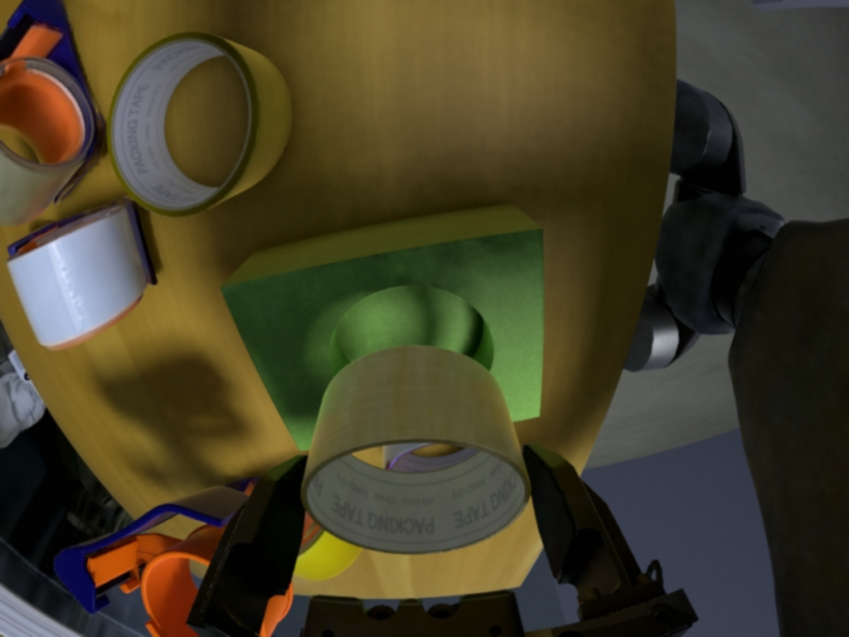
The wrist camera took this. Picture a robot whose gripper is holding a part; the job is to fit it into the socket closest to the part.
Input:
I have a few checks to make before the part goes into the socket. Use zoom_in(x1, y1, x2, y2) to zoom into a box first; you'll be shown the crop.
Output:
zoom_in(180, 210, 590, 620)
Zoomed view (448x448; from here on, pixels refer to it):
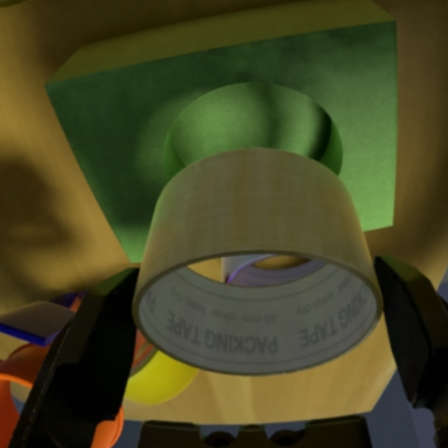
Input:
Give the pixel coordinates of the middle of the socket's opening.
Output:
(253, 165)
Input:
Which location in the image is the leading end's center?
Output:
(255, 230)
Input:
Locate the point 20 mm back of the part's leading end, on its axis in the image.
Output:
(256, 269)
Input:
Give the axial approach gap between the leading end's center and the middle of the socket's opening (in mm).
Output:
33.9
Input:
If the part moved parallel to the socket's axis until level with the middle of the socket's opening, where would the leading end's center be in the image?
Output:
(252, 177)
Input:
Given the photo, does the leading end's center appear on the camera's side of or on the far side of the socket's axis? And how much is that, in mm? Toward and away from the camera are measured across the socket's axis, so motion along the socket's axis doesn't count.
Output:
7.1 mm to the far side
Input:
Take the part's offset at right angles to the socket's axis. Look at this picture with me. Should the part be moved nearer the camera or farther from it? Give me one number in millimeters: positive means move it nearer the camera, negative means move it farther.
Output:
+7.1 mm
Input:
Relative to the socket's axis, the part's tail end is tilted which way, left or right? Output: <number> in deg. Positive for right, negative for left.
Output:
-1.1
